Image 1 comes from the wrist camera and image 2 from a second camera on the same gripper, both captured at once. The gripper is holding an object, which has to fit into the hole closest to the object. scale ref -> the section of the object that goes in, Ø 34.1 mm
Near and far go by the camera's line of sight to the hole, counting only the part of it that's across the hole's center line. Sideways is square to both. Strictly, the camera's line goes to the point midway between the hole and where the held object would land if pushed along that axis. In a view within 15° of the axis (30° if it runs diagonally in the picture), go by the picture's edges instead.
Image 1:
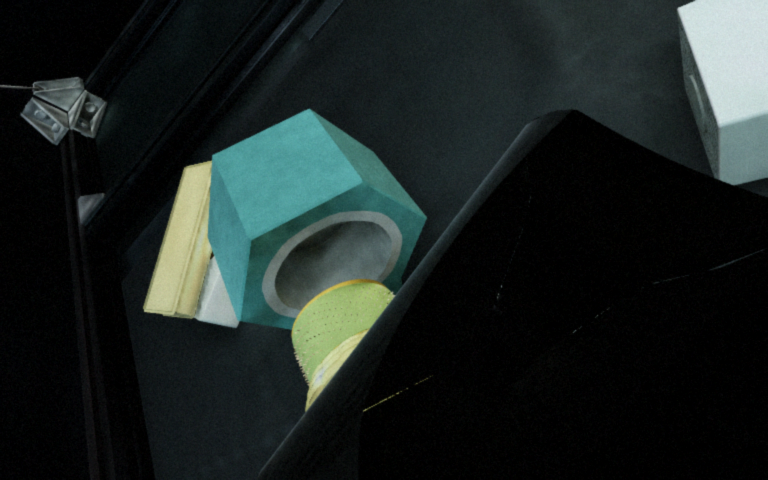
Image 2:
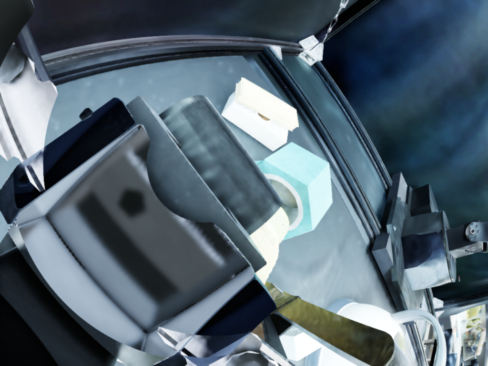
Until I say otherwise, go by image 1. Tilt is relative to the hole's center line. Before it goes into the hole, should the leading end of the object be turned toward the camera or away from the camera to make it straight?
toward
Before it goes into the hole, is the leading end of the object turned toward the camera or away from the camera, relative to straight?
away
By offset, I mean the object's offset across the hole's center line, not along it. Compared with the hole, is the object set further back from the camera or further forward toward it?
Further forward
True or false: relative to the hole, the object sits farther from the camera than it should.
False
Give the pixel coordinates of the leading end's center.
(343,318)
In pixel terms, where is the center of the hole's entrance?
(336,268)
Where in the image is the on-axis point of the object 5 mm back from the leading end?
(351,334)
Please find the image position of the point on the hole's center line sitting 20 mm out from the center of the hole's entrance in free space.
(368,323)
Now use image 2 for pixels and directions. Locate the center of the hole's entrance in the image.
(273,204)
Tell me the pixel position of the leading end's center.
(268,218)
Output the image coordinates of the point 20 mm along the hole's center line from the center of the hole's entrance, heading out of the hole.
(254,220)
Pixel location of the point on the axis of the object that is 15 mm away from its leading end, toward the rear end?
(253,235)
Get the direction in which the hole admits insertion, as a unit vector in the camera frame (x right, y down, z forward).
[0.61, -0.42, 0.68]
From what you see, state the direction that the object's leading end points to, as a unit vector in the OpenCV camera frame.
[0.54, -0.42, 0.73]
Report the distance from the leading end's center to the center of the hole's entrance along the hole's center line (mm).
21.7 mm
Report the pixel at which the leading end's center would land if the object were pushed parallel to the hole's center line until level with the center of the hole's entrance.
(287,199)
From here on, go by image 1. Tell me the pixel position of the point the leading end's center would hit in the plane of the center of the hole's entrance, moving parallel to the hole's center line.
(308,254)
